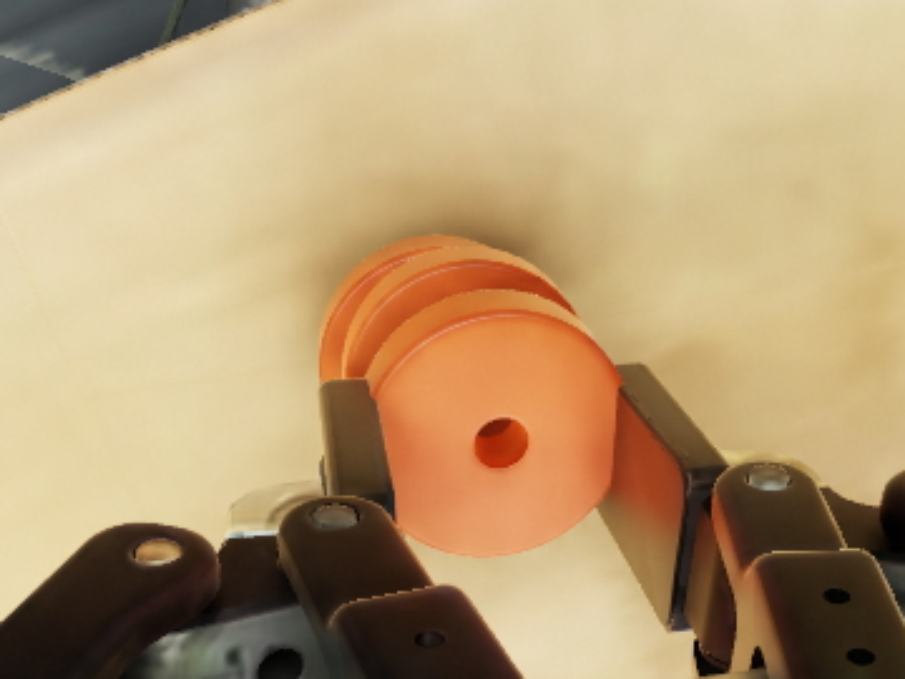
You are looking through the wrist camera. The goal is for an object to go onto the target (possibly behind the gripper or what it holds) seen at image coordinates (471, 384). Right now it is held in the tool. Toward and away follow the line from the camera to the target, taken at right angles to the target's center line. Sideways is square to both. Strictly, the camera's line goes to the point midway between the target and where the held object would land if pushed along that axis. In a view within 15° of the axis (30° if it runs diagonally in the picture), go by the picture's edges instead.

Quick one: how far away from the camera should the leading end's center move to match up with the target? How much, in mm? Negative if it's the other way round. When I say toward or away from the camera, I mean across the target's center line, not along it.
-2.2

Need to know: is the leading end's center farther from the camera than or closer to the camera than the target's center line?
farther

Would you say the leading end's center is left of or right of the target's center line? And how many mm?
right, 0.6 mm

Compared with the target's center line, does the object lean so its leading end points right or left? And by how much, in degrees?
left, 1°

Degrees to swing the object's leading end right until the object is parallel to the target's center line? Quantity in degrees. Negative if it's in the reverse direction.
1

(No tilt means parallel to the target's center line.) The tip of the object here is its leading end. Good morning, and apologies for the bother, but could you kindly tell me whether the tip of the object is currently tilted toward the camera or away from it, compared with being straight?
Toward

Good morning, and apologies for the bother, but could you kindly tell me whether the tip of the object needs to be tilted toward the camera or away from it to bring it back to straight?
Away
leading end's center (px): (485, 410)
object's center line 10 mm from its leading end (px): (498, 441)
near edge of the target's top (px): (425, 270)
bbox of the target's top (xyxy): [344, 260, 593, 498]
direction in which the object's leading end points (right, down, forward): [0.03, -0.26, 0.96]
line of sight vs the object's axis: 26°
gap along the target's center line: 6.1 mm
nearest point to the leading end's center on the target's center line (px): (476, 399)
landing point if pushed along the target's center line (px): (479, 395)
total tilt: 3°
